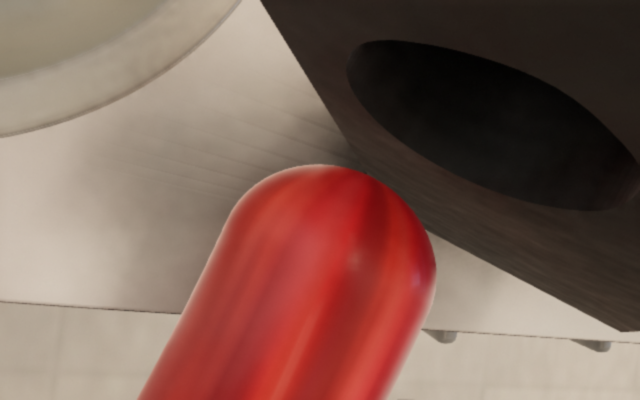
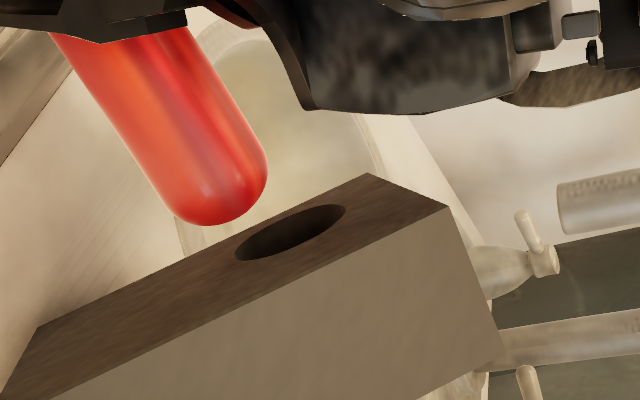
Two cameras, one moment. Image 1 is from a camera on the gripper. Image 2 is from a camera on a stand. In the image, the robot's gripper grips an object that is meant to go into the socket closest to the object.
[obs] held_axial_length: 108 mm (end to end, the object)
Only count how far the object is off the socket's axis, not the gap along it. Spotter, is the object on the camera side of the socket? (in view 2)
No

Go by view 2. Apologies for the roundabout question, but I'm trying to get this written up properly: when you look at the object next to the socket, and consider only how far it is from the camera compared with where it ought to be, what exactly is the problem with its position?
It's too far from the camera

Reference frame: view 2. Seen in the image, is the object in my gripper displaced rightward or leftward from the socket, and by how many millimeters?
Leftward, 8 mm

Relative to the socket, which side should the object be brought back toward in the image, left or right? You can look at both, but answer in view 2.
Right

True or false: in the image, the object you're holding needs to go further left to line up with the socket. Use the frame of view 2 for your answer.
False

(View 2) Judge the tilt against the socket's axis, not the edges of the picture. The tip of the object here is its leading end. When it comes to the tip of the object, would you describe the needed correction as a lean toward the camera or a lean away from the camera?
Away

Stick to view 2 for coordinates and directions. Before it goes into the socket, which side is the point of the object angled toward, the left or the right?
It's angled toward the right.
